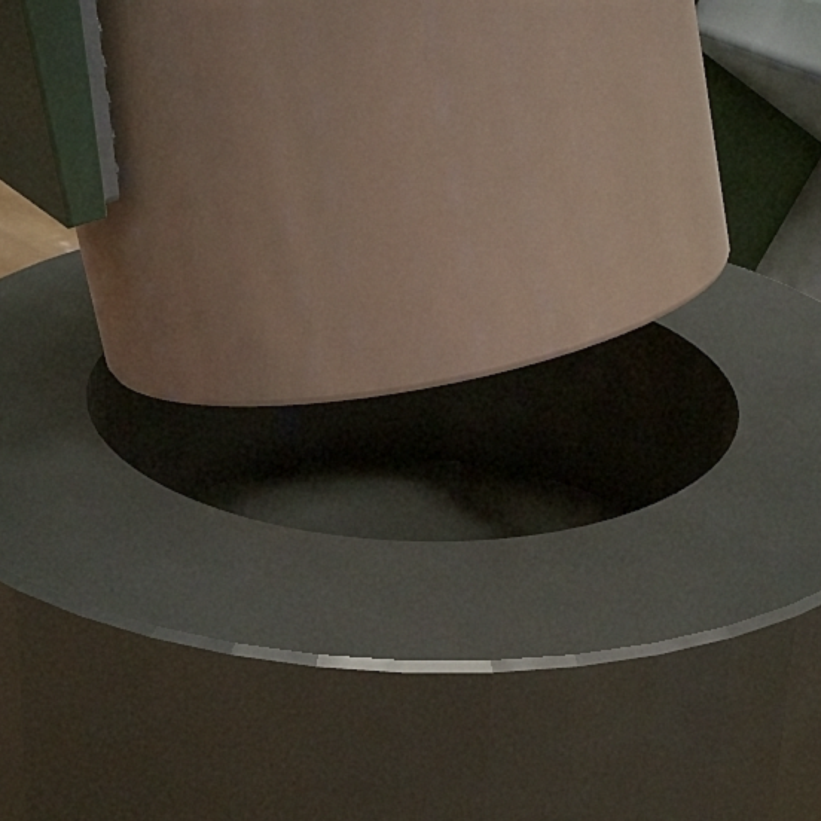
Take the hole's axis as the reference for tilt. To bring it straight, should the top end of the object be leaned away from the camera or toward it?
Lean it 7.7 degrees toward the camera.
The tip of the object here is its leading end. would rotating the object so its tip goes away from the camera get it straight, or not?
yes
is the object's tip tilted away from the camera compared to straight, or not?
no
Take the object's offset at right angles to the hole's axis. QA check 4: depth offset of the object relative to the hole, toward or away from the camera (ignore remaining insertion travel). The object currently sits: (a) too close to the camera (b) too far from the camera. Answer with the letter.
b
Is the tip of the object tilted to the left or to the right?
The tip is tilted to the right.
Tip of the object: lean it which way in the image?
Left
